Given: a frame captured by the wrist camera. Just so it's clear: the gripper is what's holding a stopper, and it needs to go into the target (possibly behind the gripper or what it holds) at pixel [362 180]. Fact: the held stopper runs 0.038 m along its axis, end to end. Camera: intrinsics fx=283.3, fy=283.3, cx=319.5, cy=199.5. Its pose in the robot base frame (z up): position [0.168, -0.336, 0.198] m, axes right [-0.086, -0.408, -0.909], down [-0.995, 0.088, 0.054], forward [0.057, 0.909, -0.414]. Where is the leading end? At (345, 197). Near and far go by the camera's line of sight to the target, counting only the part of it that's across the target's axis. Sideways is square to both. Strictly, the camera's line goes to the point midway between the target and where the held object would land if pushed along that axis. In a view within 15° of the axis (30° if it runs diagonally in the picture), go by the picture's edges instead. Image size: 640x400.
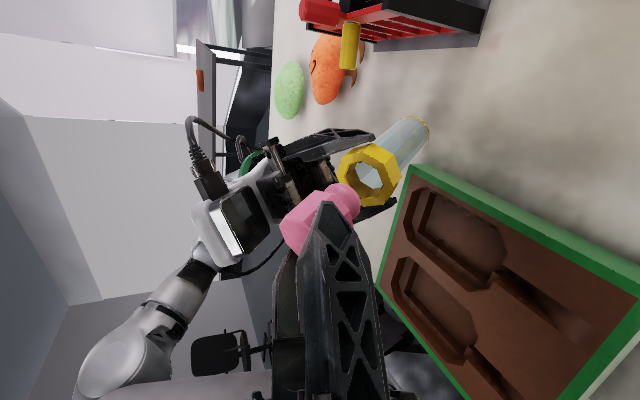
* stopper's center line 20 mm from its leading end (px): (324, 219)
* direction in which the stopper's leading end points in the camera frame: [0.60, -0.55, 0.58]
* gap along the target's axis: 22.0 mm
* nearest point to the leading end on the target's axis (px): (344, 198)
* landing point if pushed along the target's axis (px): (364, 179)
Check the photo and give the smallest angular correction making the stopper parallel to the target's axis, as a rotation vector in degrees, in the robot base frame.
[5, 2, 4]
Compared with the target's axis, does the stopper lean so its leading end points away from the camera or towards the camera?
towards
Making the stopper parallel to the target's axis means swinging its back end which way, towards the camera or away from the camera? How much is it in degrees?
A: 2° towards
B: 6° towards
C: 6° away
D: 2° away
B
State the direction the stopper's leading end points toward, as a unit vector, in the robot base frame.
[0.53, 0.23, -0.82]
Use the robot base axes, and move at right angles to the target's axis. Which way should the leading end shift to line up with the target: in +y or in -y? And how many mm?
1.5 mm +y
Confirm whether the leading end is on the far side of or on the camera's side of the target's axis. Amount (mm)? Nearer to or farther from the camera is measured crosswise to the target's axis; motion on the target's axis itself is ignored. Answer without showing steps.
1.6 mm to the camera's side
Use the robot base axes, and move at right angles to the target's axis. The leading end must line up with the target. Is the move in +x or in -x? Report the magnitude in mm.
0.5 mm -x
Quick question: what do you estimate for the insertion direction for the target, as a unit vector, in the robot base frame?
[0.48, 0.33, -0.81]
